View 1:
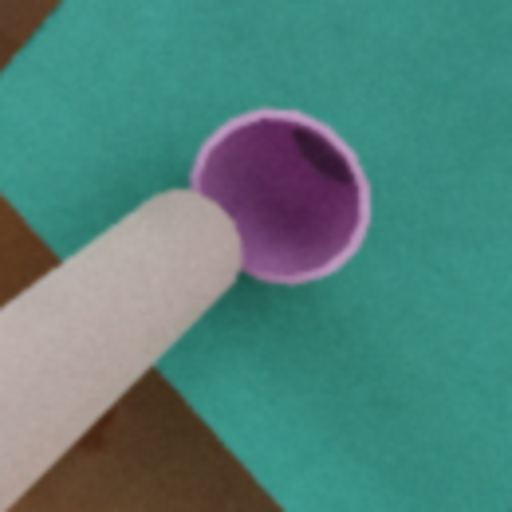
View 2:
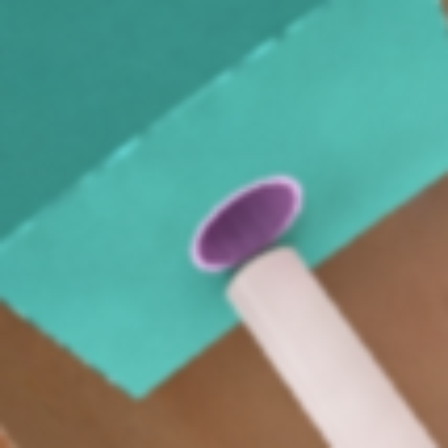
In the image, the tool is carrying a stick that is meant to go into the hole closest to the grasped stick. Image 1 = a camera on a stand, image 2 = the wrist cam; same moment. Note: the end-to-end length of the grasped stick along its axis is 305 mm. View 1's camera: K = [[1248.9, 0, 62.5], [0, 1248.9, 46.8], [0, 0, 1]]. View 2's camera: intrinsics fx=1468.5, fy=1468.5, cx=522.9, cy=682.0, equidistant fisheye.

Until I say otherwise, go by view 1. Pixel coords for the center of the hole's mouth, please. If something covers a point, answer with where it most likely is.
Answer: (277, 197)
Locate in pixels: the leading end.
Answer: (187, 244)
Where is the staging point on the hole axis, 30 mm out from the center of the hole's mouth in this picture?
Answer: (138, 332)
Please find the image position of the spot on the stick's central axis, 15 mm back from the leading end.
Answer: (118, 305)
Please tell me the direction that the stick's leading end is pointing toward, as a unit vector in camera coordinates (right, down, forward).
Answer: [0.47, -0.20, 0.86]
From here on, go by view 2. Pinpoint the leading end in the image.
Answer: (261, 274)
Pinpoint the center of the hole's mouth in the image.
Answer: (247, 224)
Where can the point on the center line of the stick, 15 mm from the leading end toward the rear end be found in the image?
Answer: (322, 358)
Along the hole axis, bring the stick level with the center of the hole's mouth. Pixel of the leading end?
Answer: (250, 259)
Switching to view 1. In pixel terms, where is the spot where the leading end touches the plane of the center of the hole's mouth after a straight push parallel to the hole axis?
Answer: (199, 234)
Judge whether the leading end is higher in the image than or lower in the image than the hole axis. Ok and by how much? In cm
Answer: 0.5 cm lower
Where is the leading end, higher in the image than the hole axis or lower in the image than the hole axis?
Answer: Lower
